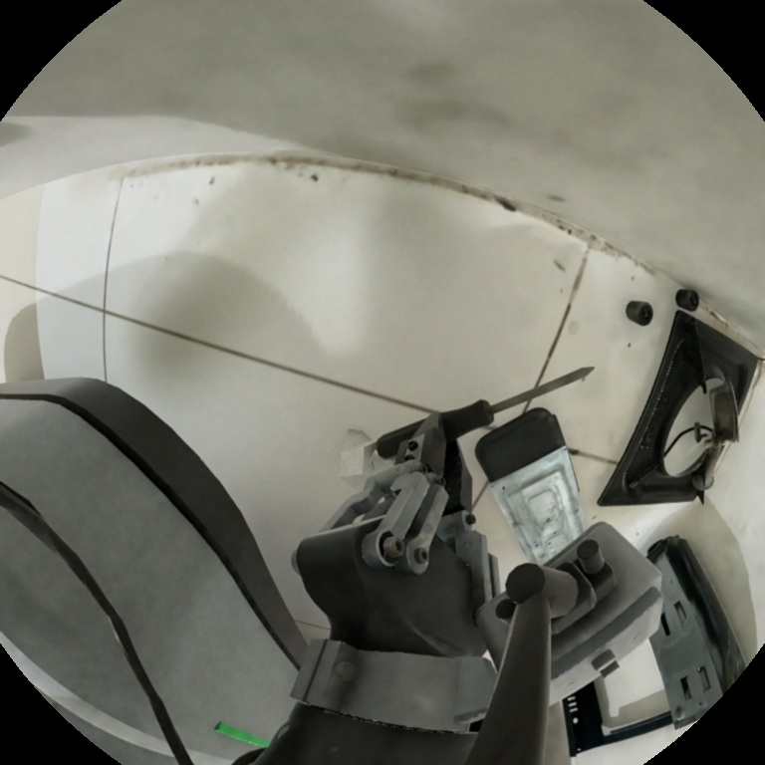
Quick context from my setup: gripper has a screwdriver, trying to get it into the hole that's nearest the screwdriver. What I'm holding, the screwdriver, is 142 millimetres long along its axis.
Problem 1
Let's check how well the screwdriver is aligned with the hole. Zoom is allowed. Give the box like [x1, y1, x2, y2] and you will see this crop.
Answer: [330, 370, 470, 510]
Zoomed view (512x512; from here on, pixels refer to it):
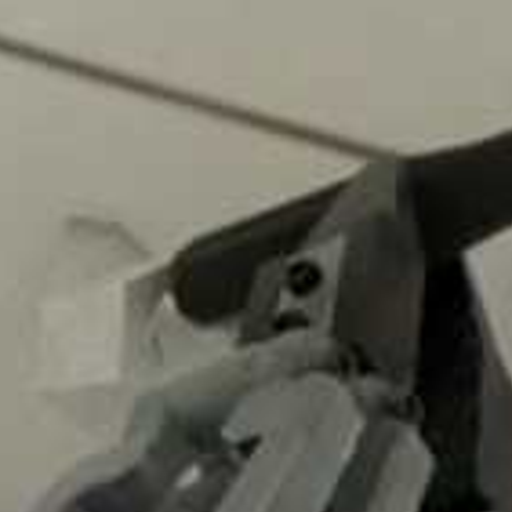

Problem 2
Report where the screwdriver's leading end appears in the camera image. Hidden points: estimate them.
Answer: (193, 289)

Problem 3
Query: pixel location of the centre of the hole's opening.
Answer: (189, 342)

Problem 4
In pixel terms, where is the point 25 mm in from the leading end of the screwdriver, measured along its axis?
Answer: (298, 254)

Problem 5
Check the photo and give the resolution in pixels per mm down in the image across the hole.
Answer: 5.3

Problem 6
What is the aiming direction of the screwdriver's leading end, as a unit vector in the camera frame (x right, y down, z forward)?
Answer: [-0.73, 0.37, 0.58]

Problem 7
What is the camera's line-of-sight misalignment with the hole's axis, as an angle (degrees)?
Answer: 40

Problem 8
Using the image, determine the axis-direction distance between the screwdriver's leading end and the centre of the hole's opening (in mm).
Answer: 2.4

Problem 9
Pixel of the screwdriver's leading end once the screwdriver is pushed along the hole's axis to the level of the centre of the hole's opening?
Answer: (185, 291)

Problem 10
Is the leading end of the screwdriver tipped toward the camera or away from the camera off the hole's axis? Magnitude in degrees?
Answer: 9° toward

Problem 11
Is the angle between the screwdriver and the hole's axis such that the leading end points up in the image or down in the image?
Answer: Down

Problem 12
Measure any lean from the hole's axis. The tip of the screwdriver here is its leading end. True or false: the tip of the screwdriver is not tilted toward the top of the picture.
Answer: True

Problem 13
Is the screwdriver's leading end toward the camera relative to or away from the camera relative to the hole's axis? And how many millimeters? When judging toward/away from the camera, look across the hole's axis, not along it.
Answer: 1.6 mm away
